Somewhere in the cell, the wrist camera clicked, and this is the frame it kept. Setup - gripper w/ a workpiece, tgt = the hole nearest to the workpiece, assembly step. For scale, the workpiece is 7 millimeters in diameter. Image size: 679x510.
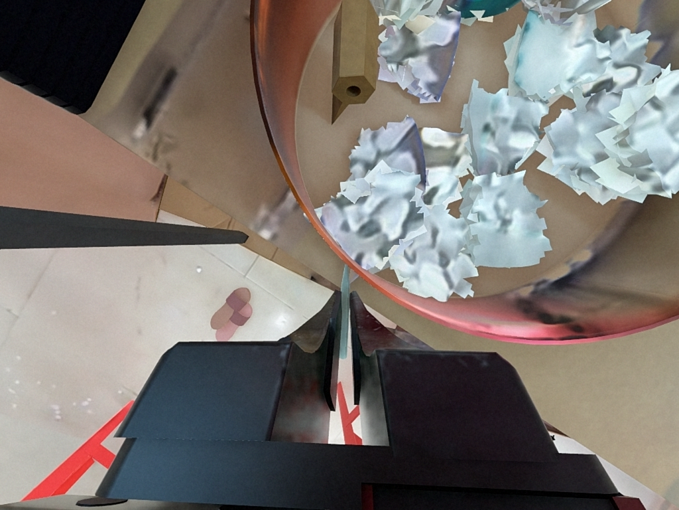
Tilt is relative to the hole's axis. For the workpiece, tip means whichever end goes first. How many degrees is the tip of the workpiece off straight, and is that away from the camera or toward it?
15°, toward the camera

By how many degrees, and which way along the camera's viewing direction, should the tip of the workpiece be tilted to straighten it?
15° away from the camera

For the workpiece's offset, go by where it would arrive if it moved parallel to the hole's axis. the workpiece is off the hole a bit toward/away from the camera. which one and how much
away, 2.6 mm
